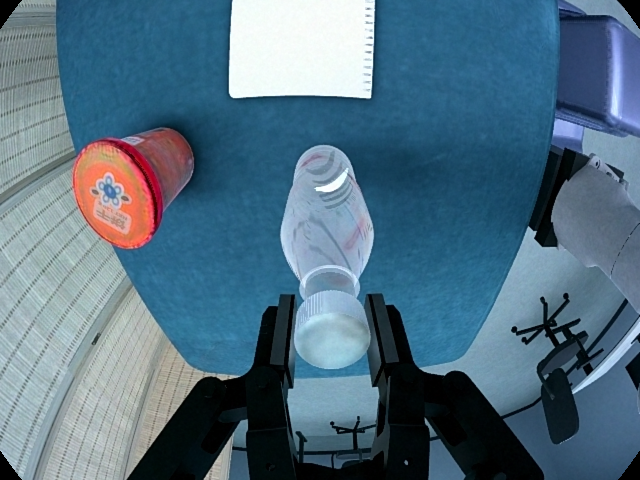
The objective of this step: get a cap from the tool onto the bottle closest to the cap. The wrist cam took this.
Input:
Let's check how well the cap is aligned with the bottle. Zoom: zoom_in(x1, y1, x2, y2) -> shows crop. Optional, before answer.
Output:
zoom_in(260, 240, 410, 390)
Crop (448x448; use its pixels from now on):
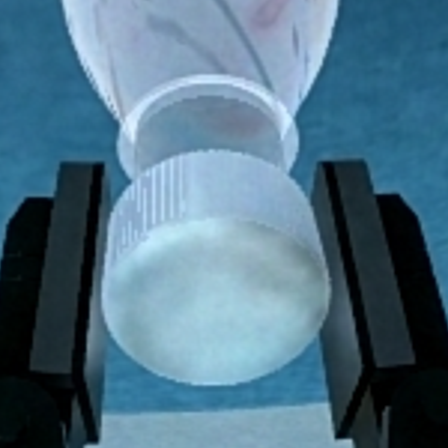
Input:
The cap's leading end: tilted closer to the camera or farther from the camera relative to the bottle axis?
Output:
farther
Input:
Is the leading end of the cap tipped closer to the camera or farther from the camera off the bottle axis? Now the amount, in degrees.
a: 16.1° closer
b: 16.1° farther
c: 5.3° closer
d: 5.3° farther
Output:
b
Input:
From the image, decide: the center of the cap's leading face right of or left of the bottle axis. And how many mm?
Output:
0.0 mm
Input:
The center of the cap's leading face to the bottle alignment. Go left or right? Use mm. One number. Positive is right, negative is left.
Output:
0.0
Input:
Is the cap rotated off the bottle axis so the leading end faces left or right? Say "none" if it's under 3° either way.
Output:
none
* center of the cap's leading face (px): (211, 238)
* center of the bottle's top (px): (208, 151)
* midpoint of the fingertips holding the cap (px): (212, 229)
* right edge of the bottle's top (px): (299, 146)
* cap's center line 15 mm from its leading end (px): (216, 298)
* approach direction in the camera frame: [0.00, -0.56, 0.83]
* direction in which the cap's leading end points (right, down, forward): [-0.01, -0.30, 0.95]
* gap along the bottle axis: 20.0 mm
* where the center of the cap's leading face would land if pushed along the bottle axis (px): (208, 150)
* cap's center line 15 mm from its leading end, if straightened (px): (215, 317)
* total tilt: 16.2°
